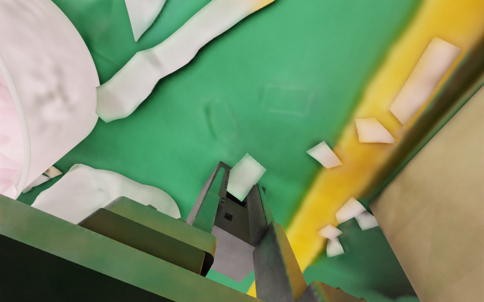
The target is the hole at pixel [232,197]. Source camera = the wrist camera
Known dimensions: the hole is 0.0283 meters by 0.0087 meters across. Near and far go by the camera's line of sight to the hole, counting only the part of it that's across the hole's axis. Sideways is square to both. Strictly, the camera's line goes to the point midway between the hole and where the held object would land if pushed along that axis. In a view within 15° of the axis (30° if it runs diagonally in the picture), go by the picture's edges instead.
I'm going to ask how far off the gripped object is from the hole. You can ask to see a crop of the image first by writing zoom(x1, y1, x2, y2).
zoom(170, 110, 290, 230)
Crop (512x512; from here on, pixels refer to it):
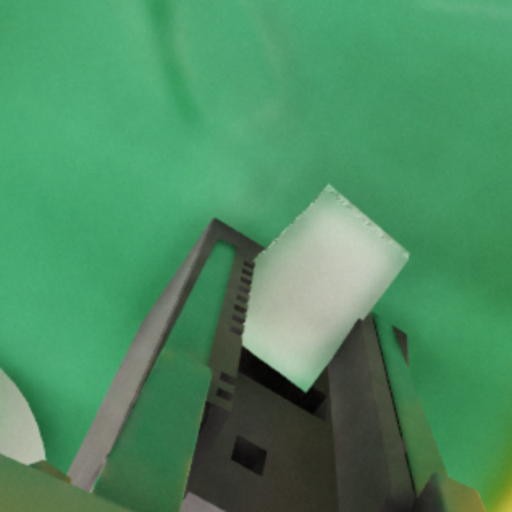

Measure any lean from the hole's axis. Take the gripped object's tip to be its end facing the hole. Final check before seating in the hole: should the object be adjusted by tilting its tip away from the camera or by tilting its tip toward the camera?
It should be adjusted by tilting its tip 3° toward the camera.

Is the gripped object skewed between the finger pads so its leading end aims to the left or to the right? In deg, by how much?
left, 9°

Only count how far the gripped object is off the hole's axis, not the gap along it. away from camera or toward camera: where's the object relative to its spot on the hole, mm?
toward camera, 10.4 mm

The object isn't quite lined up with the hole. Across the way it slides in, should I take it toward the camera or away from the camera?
away

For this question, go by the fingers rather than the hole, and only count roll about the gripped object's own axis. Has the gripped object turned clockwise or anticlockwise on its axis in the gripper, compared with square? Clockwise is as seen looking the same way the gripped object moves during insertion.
clockwise

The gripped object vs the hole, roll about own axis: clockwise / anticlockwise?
clockwise

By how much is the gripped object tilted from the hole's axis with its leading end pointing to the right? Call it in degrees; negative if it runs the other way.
-3

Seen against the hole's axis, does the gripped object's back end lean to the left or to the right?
right

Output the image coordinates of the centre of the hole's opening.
(267, 373)

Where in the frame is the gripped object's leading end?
(257, 350)

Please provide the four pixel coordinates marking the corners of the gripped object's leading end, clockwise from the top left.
(210, 308), (308, 383), (304, 393), (204, 317)

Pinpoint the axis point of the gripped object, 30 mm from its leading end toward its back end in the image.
(355, 240)

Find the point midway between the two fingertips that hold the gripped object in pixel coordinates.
(289, 311)

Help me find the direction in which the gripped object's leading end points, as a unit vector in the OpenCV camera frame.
[-0.57, 0.71, 0.42]

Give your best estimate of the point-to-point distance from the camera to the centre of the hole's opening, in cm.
16.6 cm

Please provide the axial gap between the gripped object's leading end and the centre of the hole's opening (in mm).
9.5 mm

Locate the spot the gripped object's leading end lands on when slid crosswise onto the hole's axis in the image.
(292, 340)

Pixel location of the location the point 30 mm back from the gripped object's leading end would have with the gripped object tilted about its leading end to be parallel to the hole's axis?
(349, 230)

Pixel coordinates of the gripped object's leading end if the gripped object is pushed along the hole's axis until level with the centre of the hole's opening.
(230, 385)

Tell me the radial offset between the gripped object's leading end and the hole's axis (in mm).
11.2 mm
